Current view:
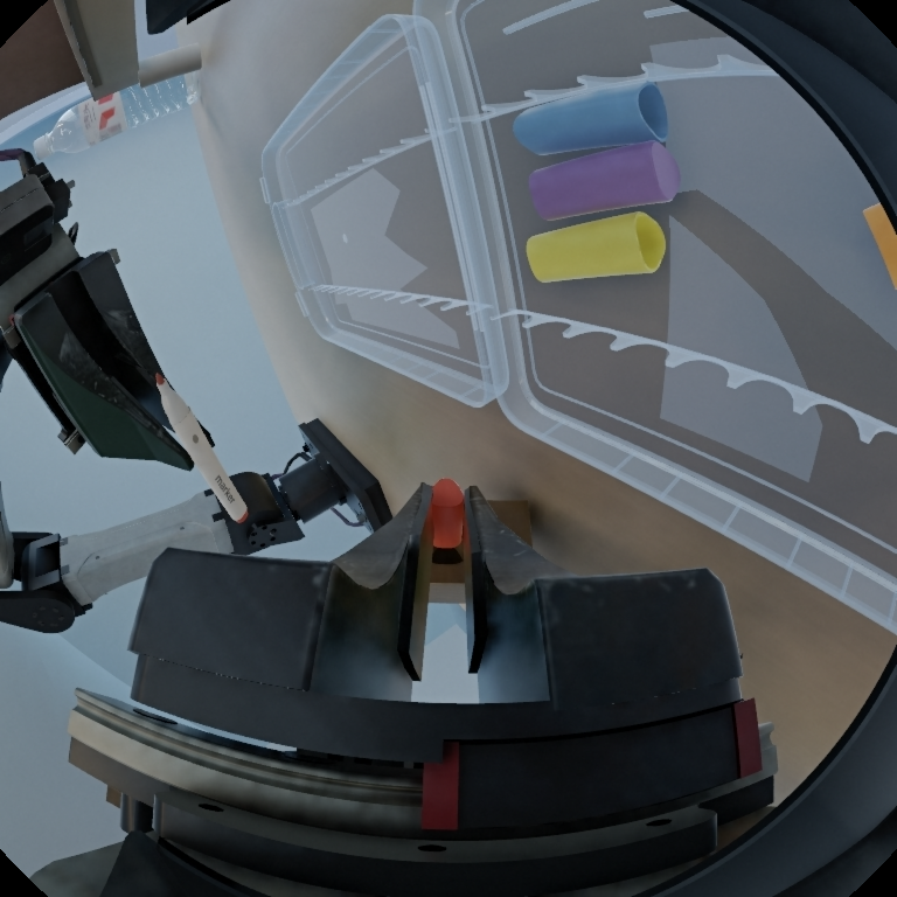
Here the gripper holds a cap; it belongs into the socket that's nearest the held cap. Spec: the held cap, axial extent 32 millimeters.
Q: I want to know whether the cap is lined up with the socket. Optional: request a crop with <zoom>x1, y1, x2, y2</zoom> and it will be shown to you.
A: <zoom>370, 470, 490, 590</zoom>
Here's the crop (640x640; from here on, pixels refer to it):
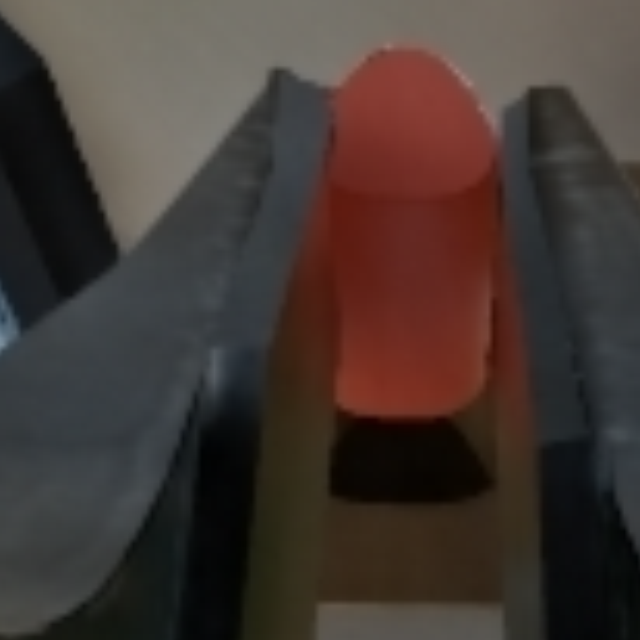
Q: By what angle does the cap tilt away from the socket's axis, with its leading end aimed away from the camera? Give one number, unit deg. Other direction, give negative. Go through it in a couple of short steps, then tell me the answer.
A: If it were straight, the cap would be seen about 26° from end-on
It's seen about 26° from end-on
Its rear end leans 26 - 26 = 0°
Answer: 0
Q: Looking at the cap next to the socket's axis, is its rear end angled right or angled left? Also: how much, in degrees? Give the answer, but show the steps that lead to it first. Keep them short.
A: Leading end at (400, 351)
30 mm back along its center line: (403, 145)
If it were straight, that would be at (399, 142)
The difference has a component of 3.8 px right
At about 15.65 px/mm, that's 3.8 / 15.65 = 0.2 mm
Its rear end leans asin(0.2 / 30) = 0° that way
Answer: 0°
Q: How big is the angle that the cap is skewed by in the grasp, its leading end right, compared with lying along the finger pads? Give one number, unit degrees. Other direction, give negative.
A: 0
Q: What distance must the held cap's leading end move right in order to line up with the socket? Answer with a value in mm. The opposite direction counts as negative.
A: 0.1
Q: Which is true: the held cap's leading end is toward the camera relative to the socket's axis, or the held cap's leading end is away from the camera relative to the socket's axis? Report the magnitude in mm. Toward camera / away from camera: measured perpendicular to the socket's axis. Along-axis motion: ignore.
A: away, 2.1 mm
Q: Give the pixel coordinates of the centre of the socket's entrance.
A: (402, 410)
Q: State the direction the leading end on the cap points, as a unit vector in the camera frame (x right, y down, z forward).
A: [-0.01, 0.62, 0.79]
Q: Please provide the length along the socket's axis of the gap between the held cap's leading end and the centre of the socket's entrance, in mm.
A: 6.1 mm
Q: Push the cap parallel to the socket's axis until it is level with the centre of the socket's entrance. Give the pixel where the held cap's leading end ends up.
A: (401, 386)
